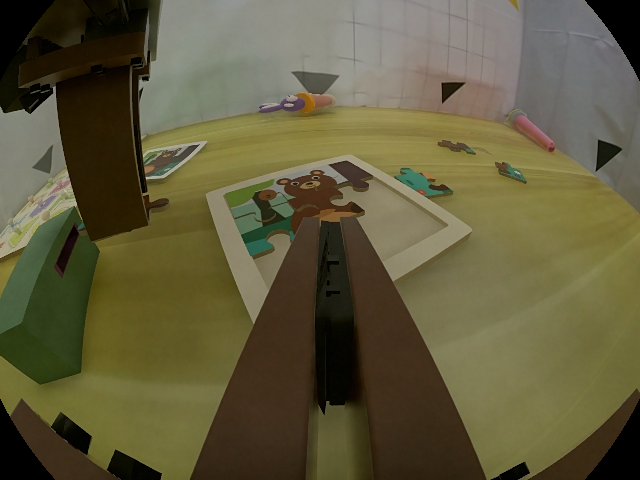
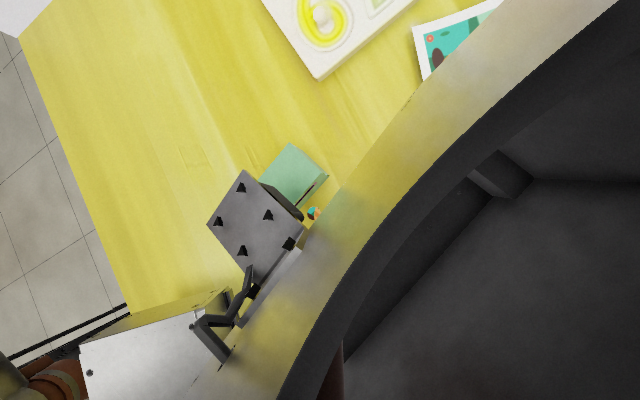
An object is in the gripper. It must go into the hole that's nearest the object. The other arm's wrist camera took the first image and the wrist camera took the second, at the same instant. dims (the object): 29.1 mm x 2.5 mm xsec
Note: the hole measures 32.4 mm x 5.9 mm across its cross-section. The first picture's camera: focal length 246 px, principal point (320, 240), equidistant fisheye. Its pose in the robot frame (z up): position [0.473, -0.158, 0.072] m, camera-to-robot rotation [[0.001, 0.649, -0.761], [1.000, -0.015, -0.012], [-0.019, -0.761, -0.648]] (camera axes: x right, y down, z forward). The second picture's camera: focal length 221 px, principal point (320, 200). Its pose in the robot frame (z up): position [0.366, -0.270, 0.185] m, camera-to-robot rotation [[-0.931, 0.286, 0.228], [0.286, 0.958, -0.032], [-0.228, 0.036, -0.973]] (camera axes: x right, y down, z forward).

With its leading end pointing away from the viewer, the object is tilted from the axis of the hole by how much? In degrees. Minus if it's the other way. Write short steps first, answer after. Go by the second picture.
If it were straight, the object would be seen about 81° from end-on
It's seen about 89° from end-on
Its rear end leans 89 - 81 = 8° away from the viewer, so its leading end points toward the viewer
Answer: -8

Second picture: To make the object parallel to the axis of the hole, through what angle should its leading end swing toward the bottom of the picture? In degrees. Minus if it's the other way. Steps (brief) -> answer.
Leading end at (308, 209)
10 mm back along its center line: (319, 217)
If it were straight, that would be at (318, 218)
The difference has a component of 1.7 px toward the top of the picture
At about 1.37 px/mm, that's 1.7 / 1.37 = 1.2 mm
Its rear end leans asin(1.2 / 10) = 7° that way, so its leading end points toward the bottom of the picture
Answer: -7

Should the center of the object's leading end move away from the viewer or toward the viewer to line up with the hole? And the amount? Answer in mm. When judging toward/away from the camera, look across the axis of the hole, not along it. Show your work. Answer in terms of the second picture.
The second picture: leading end at (308, 209), hole at (299, 200)
The first picture: leading end at (78, 230), hole at (68, 247)
Let g be the gap along the axis, d the offset away from the second picture's camera, and s the offset downward in the second picture
s ≈ -0.1 mm
In the second picture it looks 9.2 mm out along the axis: 0.98 g + 0.2 d = 9.2
In the first picture it looks -5.0 mm across the axis (down is positive): 0.99 d + 0.17 s = -5.0
Solving: g = 10.4 mm, d = -5.0 mm
Answer: Away, 5.0 mm
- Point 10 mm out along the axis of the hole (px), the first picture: (82, 240)
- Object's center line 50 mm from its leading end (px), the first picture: (169, 202)
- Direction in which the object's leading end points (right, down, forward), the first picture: [-0.81, 0.26, -0.52]
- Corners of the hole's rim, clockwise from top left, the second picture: (312, 184), (314, 185), (287, 215), (284, 216)
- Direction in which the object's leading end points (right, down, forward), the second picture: [-0.80, -0.60, 0.00]
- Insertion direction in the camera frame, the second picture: [-0.71, -0.69, 0.14]
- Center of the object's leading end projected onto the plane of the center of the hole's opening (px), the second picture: (298, 199)
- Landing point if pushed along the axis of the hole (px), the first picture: (64, 237)
